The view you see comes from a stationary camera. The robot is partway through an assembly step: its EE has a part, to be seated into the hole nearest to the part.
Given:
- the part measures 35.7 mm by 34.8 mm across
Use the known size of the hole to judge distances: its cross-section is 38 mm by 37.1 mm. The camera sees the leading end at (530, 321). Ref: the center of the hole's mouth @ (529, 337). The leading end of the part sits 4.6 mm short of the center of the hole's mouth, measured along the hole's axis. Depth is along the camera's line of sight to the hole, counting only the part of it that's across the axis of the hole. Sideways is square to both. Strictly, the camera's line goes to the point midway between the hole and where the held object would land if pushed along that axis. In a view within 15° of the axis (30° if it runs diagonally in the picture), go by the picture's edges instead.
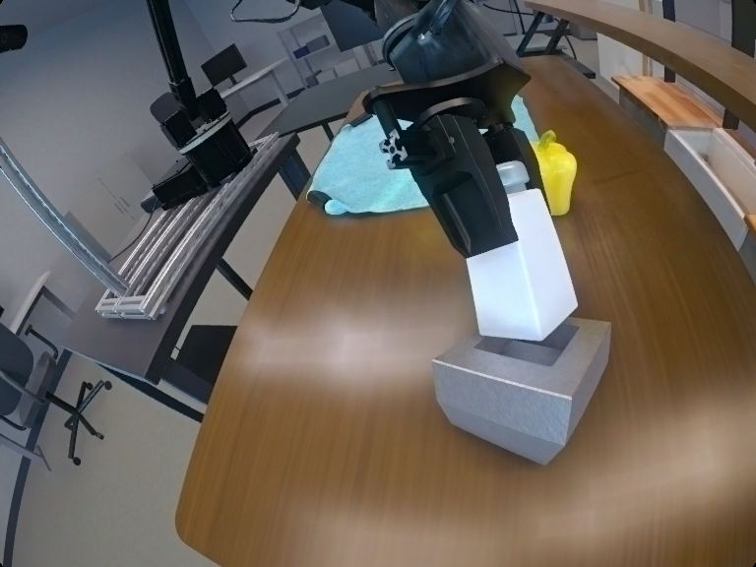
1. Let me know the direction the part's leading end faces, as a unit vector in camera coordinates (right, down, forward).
[0.32, 0.94, 0.11]

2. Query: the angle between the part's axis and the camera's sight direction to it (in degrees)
69

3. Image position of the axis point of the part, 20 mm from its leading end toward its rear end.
(520, 279)

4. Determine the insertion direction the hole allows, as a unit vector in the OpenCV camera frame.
[0.19, 0.95, 0.24]

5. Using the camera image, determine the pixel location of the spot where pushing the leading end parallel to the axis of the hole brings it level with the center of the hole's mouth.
(530, 330)

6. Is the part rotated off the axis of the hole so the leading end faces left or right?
Right

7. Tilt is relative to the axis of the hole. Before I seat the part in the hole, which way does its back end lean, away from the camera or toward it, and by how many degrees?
Away from the camera, by 3 degrees.

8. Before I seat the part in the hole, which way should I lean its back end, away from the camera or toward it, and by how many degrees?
Toward the camera, by 3 degrees.

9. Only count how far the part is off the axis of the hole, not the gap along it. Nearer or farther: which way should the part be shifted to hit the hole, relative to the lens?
Nearer

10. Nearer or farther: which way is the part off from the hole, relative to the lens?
Farther

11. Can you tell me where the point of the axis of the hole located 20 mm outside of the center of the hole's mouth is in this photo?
(527, 294)

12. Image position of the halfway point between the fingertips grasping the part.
(515, 244)

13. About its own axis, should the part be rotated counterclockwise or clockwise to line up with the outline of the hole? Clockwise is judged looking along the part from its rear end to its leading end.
Counterclockwise

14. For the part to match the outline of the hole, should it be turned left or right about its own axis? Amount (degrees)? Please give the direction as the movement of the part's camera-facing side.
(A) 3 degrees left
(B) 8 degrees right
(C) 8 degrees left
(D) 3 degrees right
B

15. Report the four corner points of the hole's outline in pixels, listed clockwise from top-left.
(471, 348), (511, 316), (580, 325), (552, 367)

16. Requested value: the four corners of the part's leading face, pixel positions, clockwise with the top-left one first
(477, 336), (521, 306), (579, 305), (542, 342)
